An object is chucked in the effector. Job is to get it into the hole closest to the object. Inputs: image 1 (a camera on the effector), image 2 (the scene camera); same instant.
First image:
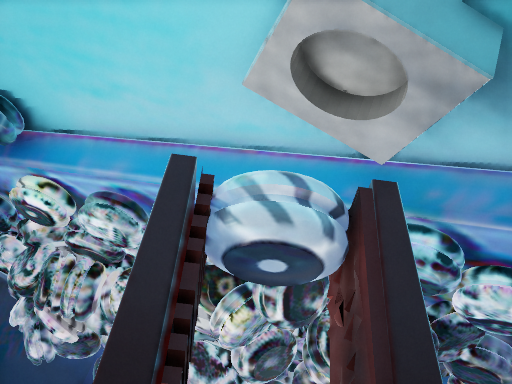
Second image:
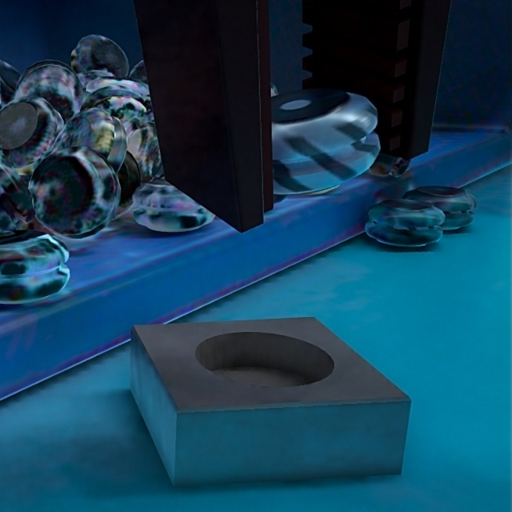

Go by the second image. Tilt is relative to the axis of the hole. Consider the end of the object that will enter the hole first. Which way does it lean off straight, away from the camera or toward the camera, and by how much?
Away from the camera, 11°
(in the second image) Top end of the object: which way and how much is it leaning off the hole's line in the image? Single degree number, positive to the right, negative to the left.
-11°
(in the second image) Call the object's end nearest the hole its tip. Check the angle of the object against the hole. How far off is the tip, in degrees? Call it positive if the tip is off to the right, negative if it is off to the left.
+11°
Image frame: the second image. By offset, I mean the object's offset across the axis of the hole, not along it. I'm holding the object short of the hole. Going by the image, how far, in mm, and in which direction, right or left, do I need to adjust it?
4.2 mm, left
